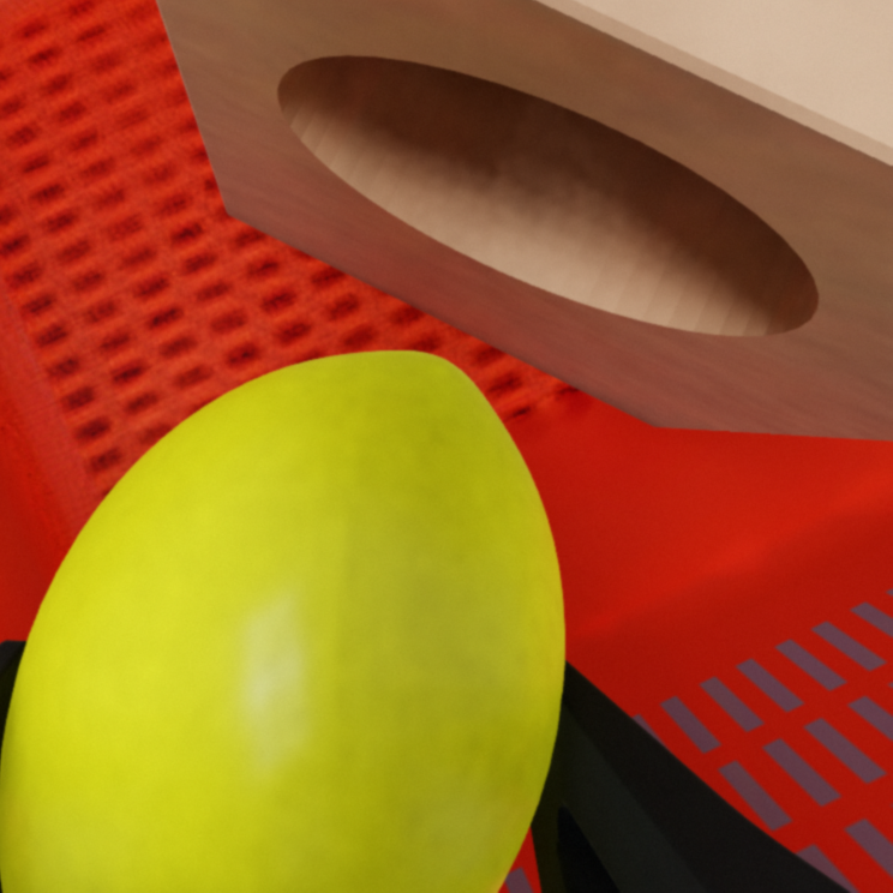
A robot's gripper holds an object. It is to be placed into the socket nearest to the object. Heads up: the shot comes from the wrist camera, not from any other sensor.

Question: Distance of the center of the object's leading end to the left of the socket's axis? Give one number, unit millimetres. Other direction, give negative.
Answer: 0

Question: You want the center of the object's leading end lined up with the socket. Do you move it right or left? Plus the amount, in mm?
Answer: 0 mm

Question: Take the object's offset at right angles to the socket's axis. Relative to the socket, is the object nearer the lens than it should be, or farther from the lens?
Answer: Farther

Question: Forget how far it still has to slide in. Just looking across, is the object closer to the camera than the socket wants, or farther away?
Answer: farther away

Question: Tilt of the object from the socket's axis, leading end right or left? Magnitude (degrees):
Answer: 0 degrees

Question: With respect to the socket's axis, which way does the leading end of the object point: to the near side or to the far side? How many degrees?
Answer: Near side, 6 degrees

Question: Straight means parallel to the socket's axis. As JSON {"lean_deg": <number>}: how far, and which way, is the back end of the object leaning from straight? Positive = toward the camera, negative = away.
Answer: {"lean_deg": -6}

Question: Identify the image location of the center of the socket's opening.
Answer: (519, 211)

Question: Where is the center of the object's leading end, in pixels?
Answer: (444, 358)

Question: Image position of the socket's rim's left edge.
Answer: (279, 106)

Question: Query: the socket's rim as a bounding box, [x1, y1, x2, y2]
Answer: [277, 56, 817, 335]

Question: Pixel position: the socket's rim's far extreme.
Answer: (492, 267)

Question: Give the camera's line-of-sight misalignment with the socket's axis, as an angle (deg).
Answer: 73 degrees

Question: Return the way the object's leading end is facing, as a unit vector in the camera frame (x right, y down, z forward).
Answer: [0.45, -0.89, 0.02]

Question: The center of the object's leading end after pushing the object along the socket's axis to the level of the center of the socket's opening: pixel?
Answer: (512, 219)

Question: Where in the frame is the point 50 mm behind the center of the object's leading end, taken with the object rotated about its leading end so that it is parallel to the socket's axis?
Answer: (232, 798)

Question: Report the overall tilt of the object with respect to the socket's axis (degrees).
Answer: 6 degrees
